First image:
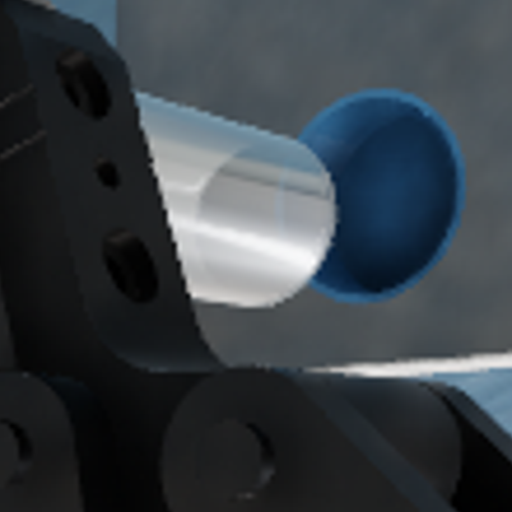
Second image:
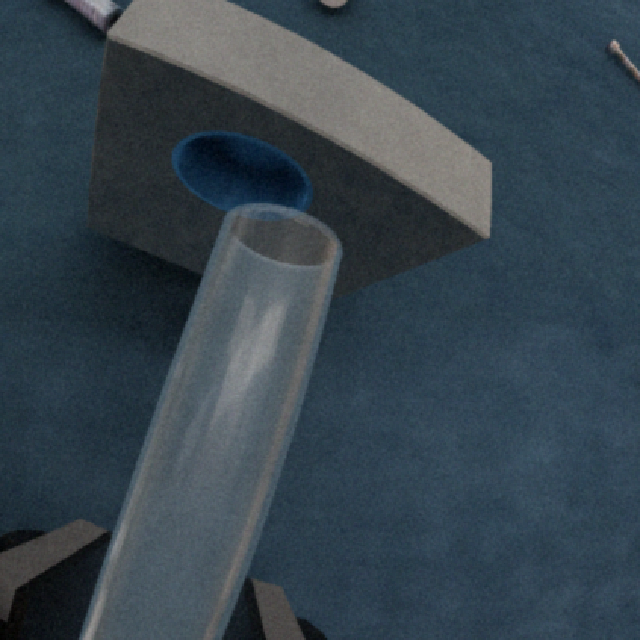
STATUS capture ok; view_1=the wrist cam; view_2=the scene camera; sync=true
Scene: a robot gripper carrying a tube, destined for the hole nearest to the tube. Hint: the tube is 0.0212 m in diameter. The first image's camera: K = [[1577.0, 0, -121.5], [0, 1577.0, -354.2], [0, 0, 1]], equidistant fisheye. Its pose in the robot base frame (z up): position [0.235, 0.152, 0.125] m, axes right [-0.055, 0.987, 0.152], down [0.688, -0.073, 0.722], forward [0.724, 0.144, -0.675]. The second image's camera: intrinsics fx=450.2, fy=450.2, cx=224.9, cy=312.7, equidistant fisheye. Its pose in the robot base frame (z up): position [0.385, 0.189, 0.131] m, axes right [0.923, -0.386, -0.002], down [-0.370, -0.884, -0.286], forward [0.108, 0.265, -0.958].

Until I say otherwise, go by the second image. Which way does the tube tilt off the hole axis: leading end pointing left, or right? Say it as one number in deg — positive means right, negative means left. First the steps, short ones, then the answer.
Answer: Leading end at [283, 237]
50 mm back along its center line: [187, 530]
If it were straight, that would be at [189, 530]
The difference has a component of 1.5 px left
At about 6.64 px/mm, that's 1.5 / 6.64 = 0.2 mm
Its back end leans asin(0.2 / 50) = 0° that way
Answer: 0
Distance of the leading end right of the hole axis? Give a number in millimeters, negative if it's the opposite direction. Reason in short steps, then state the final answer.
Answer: Leading end at [283, 237], hole at [240, 180]
Gap along the axis ≈ 8.8 mm
Pushed straight in, it lands at [295, 196]
Its miss has a component of 56.8 px right
Scale that way ≈ 5.56 px/mm
Offset = 56.8 / 5.56 = 10.2 mm
Answer: +10.2
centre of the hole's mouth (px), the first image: [367, 195]
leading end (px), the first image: [262, 221]
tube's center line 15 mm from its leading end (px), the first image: [191, 205]
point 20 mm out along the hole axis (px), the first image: [281, 172]
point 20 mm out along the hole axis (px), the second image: [205, 278]
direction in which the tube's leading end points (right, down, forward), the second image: [0.31, -0.91, 0.28]
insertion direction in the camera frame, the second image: [0.31, -0.91, 0.27]
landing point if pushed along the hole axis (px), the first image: [299, 229]
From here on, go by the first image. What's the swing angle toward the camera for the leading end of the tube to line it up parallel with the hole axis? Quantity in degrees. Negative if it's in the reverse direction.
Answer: 0
